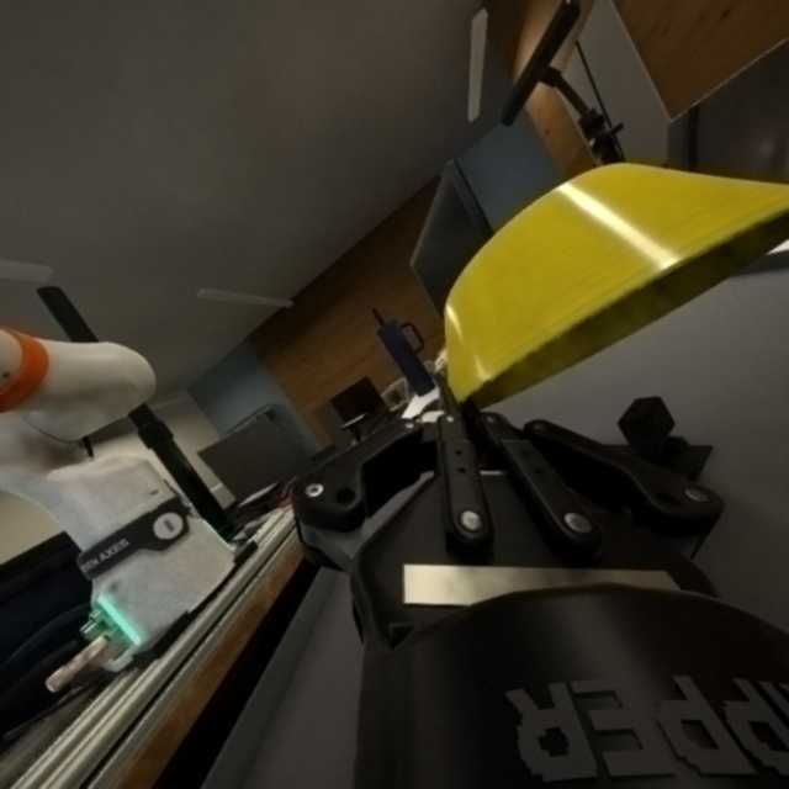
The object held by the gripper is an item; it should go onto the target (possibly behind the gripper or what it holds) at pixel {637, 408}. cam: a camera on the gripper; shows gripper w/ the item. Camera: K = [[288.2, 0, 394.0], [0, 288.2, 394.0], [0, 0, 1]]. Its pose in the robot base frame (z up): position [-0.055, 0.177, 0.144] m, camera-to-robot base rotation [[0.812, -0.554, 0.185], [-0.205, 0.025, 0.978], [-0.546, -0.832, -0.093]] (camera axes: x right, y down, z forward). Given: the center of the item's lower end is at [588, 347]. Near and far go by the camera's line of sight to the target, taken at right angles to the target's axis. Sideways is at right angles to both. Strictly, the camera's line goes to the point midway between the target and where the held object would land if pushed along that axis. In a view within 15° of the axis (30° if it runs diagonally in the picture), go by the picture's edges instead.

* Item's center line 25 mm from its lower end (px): [563, 313]
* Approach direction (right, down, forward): [0.55, 0.83, 0.09]
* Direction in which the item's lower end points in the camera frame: [0.43, 0.87, -0.25]

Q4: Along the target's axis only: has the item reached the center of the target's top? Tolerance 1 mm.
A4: No
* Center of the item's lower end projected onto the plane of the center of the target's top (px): [632, 425]
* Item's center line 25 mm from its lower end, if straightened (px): [566, 310]

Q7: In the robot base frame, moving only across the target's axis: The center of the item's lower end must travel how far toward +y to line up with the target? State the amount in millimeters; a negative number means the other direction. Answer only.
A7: 8.0

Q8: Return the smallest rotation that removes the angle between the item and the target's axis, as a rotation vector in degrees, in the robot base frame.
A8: [18, -11, 0]

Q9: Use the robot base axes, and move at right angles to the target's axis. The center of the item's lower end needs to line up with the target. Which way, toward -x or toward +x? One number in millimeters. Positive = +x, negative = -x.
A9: 17.4

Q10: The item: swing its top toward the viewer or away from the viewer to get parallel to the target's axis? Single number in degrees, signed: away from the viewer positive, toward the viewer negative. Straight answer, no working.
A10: -21

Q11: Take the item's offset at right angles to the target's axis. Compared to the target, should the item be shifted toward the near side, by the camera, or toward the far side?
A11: Toward the far side, 18.0 mm.

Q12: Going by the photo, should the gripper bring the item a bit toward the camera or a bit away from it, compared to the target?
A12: A bit away from the camera, 18.0 mm.

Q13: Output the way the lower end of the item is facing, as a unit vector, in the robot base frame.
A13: [-0.18, -0.31, -0.93]

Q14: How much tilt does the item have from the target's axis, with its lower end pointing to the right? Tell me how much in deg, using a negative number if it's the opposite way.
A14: 6

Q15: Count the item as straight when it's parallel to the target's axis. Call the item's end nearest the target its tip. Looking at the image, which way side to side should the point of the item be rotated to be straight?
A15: Left
